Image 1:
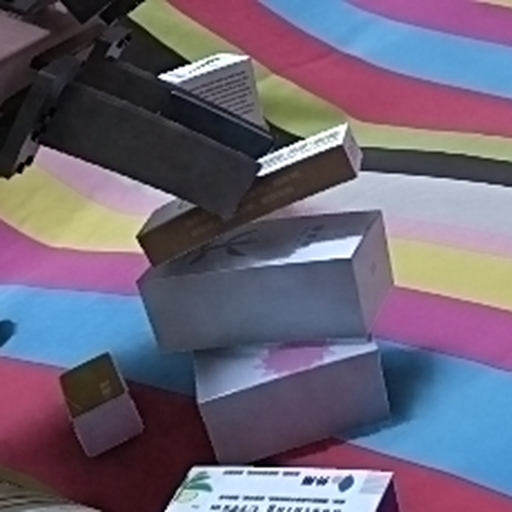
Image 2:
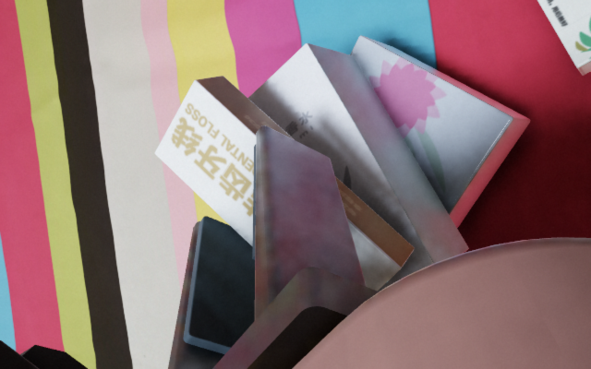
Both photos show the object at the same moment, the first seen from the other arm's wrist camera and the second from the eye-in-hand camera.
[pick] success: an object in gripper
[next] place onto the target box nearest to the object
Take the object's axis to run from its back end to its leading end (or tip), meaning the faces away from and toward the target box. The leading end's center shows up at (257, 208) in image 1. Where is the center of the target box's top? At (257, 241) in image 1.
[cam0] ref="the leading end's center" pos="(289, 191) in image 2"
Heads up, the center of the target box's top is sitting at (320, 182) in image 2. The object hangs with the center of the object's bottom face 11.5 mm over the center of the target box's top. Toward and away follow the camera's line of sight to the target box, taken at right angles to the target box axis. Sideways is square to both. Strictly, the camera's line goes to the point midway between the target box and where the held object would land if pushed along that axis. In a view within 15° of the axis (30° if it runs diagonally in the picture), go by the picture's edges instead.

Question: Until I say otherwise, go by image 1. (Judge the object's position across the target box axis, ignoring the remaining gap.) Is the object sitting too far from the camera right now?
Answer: Yes

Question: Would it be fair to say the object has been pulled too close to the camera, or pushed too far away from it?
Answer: pushed

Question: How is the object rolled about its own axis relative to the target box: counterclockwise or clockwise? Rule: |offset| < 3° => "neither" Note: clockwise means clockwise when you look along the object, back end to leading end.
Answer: counterclockwise

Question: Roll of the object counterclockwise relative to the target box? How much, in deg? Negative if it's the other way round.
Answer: 14

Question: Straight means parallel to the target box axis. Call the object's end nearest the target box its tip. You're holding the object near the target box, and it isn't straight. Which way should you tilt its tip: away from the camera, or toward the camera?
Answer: away

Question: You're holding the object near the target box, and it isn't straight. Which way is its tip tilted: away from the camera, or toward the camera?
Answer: toward

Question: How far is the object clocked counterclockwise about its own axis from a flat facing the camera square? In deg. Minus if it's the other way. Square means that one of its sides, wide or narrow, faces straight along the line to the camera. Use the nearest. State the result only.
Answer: -15
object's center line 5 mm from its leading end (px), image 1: (251, 197)
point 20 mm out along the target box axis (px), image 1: (246, 194)
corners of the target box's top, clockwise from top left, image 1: (180, 231), (383, 208), (350, 257), (133, 282)
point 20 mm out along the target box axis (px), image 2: (285, 187)
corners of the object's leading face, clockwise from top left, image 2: (222, 74), (415, 247), (354, 306), (183, 144)
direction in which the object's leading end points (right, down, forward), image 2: [0.44, -0.28, 0.85]
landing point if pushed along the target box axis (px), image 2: (308, 188)
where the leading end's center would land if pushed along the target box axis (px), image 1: (263, 235)

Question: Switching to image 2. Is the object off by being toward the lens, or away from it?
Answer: Away from the lens, 4.9 mm.
